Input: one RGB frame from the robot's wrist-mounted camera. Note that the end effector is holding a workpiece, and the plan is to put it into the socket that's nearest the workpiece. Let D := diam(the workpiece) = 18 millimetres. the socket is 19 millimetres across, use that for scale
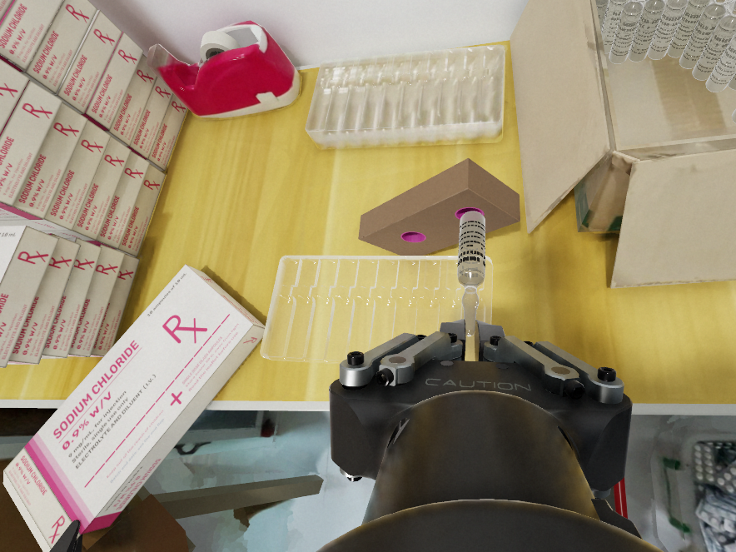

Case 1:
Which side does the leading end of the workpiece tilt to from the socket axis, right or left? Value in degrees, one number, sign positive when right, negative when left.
1
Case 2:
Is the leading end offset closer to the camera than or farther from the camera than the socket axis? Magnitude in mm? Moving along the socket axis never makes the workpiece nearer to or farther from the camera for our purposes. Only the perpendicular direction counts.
1.8 mm closer
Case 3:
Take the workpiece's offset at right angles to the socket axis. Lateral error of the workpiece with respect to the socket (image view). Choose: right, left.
Right
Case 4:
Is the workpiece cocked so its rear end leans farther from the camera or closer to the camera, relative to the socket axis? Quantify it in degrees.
18 degrees closer
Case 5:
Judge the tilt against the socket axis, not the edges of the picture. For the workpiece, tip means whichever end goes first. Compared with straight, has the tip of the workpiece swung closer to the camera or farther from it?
farther
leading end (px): (472, 219)
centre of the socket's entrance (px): (469, 214)
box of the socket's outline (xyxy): [456, 207, 482, 220]
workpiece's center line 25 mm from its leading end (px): (471, 245)
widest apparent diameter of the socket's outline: 26 px
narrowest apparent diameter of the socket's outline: 13 px
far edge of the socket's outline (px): (469, 220)
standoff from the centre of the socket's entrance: 4.9 mm
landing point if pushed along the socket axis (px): (472, 213)
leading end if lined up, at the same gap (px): (469, 220)
